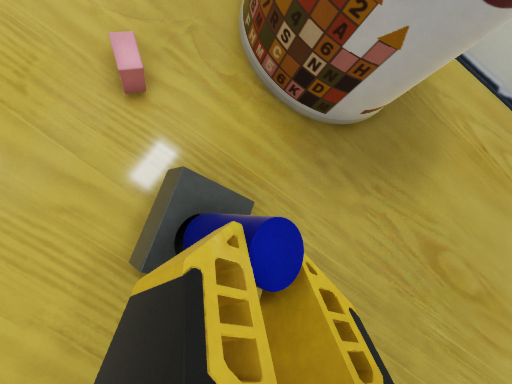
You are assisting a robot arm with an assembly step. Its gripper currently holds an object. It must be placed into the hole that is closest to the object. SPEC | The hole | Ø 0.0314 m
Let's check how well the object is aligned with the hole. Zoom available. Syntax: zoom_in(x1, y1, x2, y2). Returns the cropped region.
zoom_in(140, 170, 290, 320)
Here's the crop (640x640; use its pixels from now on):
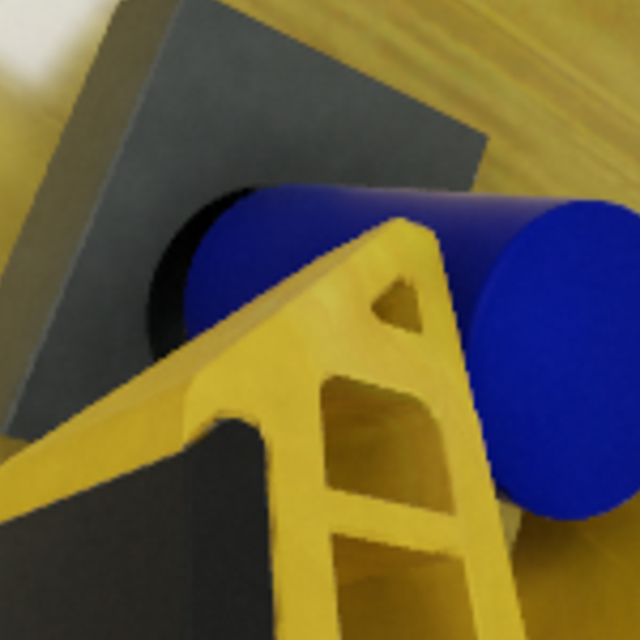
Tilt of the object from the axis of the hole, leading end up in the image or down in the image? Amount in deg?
2° down
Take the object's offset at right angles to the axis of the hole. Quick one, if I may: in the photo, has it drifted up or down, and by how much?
Up, 2 mm
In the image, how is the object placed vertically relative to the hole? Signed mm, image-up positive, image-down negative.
+2 mm
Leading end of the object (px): (287, 294)
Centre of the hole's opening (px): (264, 305)
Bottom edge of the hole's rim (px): (226, 425)
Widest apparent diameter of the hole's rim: 247 px
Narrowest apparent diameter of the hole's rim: 215 px
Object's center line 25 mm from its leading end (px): (393, 316)
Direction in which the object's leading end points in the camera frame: [-0.61, 0.04, 0.79]
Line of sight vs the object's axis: 29°
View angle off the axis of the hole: 27°
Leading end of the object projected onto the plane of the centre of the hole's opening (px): (269, 290)
